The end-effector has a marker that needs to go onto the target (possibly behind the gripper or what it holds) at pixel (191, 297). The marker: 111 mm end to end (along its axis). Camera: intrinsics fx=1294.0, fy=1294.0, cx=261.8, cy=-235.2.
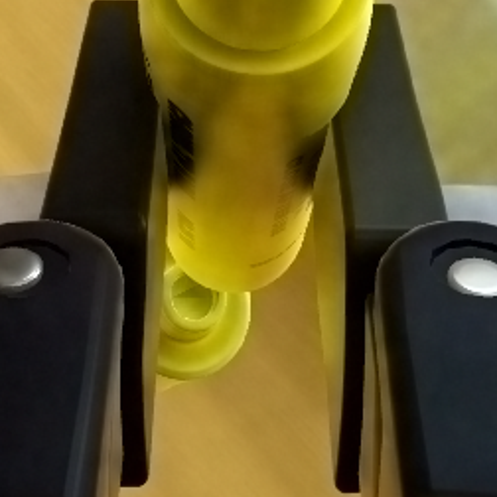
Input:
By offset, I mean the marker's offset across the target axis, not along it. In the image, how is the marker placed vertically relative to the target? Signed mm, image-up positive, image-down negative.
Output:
+8 mm
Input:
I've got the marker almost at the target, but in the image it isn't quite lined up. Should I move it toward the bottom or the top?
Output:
bottom
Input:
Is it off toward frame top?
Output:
Yes
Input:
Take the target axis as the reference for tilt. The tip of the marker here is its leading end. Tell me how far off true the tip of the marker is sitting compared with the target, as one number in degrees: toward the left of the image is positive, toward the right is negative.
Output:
-15°
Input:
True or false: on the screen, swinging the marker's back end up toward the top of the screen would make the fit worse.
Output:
False
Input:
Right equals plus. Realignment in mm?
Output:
-3 mm
